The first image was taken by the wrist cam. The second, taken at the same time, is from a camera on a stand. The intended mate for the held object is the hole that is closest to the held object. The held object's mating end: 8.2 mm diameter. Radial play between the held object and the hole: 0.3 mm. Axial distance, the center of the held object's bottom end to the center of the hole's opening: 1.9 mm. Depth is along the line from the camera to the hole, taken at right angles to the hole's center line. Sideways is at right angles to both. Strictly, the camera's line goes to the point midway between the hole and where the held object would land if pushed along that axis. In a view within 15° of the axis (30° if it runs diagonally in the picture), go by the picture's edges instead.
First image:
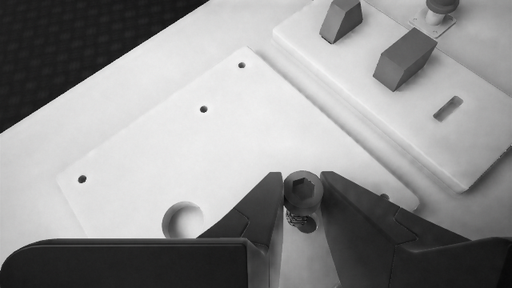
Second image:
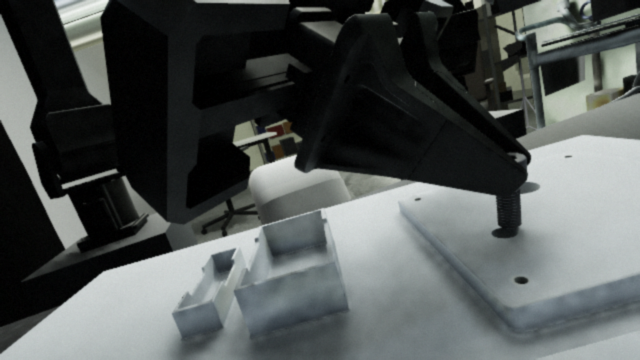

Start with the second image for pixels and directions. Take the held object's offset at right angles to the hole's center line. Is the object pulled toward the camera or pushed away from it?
pushed
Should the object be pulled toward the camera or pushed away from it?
pulled
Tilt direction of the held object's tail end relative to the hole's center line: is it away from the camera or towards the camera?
Towards
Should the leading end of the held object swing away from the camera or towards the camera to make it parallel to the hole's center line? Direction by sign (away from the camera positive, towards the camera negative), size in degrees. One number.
-4
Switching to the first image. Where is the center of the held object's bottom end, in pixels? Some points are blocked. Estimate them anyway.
(296, 216)
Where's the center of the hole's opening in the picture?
(306, 221)
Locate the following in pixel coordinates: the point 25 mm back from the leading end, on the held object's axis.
(302, 192)
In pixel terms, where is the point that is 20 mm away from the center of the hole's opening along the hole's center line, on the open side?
(310, 208)
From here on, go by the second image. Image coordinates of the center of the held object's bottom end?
(509, 223)
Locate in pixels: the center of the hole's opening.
(504, 232)
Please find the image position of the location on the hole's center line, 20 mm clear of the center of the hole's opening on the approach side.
(496, 185)
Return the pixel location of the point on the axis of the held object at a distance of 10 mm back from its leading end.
(508, 201)
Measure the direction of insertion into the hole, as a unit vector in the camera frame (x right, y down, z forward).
[0.27, 0.94, 0.22]
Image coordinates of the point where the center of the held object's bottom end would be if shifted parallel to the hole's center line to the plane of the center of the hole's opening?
(510, 228)
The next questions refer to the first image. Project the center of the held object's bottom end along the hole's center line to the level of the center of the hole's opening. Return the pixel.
(296, 217)
